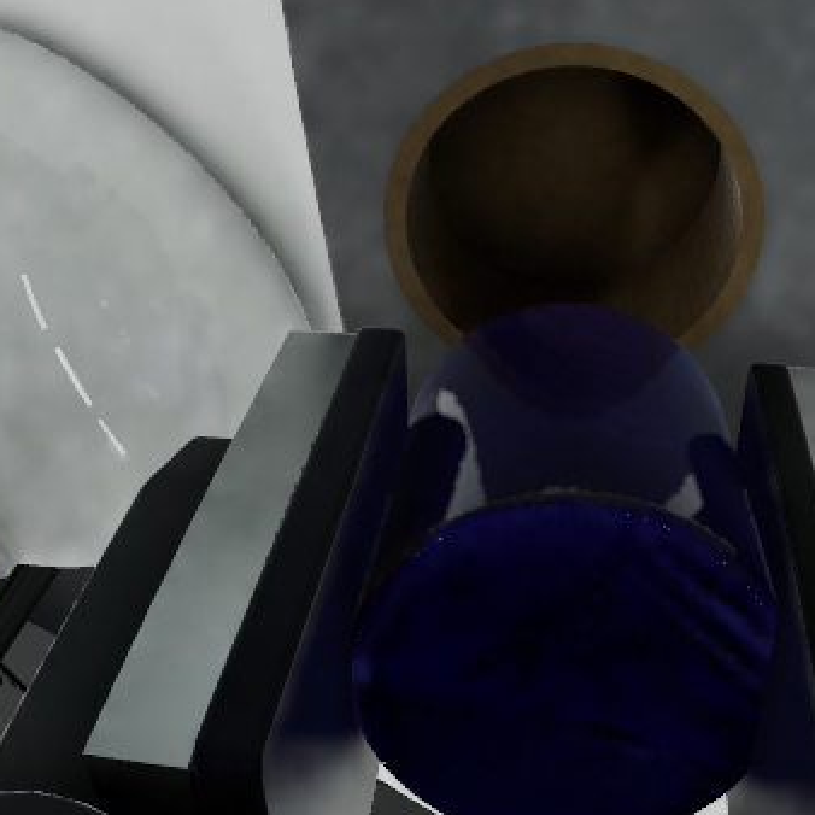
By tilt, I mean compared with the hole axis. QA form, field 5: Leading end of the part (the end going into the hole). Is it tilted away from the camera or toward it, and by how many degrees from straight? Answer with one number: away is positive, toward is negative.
8°

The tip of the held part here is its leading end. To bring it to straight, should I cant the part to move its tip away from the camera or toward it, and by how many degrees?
Tip toward the camera, 8°

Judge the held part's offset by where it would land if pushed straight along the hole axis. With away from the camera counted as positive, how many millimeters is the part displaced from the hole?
9.0 mm
